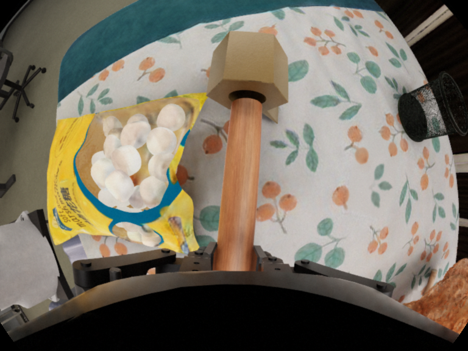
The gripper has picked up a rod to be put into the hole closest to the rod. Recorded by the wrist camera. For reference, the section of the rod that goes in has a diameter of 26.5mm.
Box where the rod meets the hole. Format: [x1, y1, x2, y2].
[170, 70, 320, 220]
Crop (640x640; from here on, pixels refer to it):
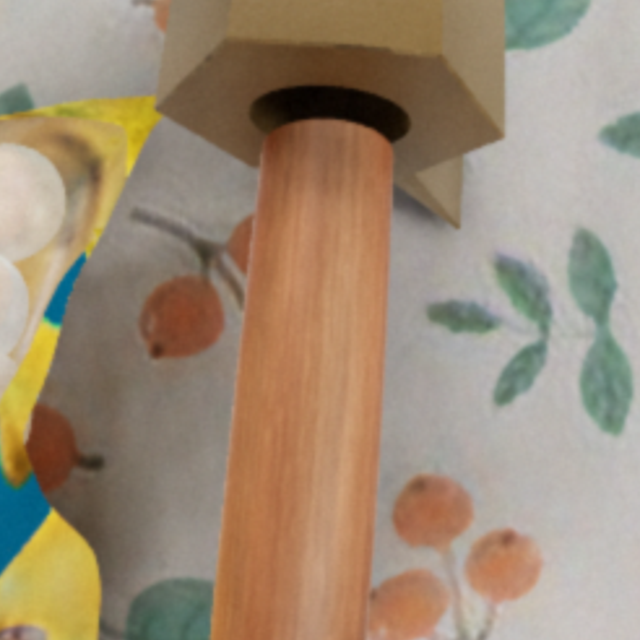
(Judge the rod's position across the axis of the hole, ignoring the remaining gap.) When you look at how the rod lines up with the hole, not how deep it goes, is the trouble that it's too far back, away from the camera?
Yes
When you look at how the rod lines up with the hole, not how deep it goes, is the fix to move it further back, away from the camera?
No
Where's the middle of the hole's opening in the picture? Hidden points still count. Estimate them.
(329, 120)
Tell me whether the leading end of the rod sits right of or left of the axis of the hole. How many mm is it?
0.2 mm right
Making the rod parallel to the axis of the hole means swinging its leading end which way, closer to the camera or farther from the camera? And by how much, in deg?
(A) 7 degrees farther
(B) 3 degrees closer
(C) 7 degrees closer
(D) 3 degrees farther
C
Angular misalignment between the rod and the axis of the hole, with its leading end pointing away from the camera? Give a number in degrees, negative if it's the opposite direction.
7
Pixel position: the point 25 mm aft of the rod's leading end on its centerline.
(320, 266)
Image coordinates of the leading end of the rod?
(328, 151)
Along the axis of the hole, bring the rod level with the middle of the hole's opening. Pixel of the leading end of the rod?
(329, 131)
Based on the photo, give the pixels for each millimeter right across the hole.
5.2
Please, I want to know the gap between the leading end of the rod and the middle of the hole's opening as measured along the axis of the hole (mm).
4.3
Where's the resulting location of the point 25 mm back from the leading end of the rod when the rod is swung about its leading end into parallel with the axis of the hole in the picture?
(318, 270)
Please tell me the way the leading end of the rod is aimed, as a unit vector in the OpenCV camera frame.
[0.08, -0.99, 0.13]
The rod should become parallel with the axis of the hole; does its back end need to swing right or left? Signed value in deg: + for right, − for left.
0
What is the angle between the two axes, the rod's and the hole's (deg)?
7
